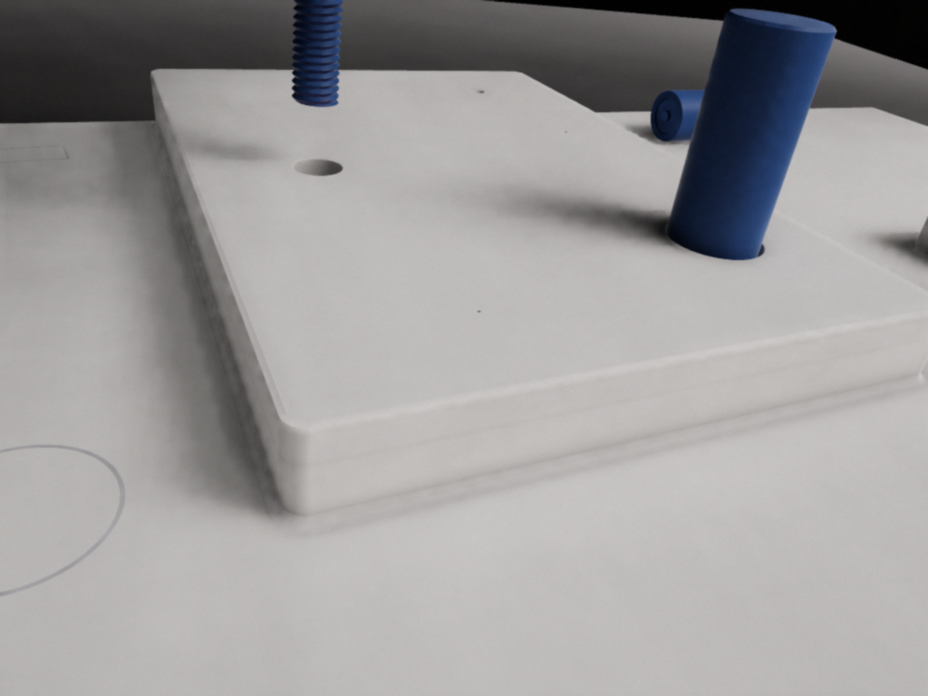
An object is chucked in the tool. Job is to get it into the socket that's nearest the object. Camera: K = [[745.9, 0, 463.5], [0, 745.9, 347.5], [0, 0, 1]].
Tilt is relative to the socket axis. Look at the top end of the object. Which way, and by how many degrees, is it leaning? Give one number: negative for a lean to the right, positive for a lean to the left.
-2°
